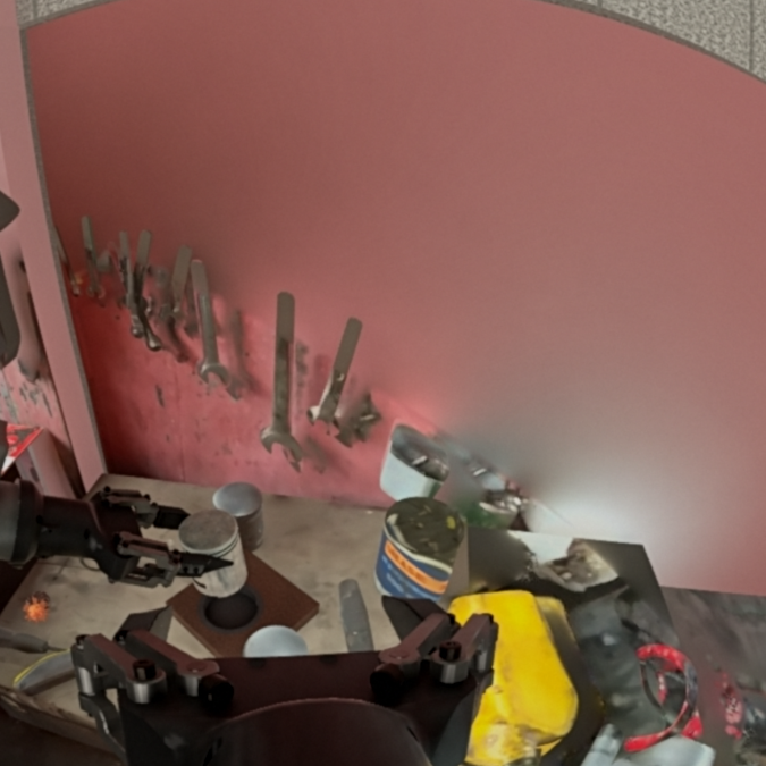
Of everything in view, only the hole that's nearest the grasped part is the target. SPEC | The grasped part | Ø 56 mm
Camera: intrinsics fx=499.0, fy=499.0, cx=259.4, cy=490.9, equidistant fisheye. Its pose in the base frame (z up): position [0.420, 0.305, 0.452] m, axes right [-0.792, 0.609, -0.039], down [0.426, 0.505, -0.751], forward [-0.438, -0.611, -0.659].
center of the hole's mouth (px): (230, 606)
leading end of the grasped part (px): (219, 575)
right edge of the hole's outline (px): (257, 602)
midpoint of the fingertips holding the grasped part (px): (221, 544)
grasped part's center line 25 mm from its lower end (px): (215, 559)
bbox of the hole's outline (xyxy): [203, 584, 258, 629]
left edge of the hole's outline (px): (203, 610)
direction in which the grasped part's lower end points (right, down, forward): [0.11, 0.75, 0.65]
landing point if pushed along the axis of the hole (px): (223, 596)
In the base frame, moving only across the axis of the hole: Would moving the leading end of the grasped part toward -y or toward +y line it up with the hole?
+y
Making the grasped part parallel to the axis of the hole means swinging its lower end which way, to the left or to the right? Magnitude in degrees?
4° left
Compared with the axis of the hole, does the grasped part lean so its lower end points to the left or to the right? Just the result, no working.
right
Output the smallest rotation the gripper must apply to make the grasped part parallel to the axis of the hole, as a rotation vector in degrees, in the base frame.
[-3, -3, 0]
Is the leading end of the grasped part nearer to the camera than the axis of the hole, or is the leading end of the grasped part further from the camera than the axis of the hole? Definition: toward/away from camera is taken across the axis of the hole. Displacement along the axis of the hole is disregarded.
further
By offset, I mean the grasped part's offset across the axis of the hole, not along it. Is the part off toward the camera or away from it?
away
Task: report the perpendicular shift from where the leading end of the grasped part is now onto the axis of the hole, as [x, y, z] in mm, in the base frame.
[1.5, 15.8, 0.0]
